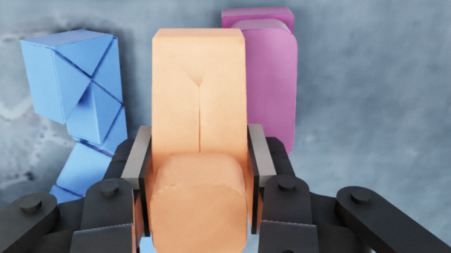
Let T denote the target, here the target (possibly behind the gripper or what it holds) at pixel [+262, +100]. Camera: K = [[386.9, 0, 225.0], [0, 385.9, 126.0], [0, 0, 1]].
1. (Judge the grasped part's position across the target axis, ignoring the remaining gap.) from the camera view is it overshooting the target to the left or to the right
to the left

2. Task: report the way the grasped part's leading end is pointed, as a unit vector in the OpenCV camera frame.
[-0.04, -0.38, 0.92]

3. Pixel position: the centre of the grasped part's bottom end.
(201, 107)

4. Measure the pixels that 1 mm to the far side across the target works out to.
2.2

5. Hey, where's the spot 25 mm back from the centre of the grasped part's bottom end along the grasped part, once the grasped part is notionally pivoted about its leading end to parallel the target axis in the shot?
(198, 136)

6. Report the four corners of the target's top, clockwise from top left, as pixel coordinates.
(225, 30), (300, 26), (294, 161), (230, 163)

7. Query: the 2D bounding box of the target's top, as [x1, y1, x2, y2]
[225, 26, 300, 163]

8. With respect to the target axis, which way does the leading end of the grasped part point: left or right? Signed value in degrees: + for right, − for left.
-2

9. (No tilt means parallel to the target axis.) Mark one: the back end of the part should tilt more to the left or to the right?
left

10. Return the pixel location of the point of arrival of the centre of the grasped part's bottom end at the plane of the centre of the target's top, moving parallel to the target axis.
(202, 102)

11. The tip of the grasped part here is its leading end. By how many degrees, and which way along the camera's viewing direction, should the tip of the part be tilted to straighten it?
4° toward the camera

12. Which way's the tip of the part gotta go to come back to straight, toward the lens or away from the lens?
Toward

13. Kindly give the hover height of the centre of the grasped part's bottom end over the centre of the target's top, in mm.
5.1

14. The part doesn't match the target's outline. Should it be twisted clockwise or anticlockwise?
anticlockwise

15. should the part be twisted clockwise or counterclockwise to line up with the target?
counterclockwise
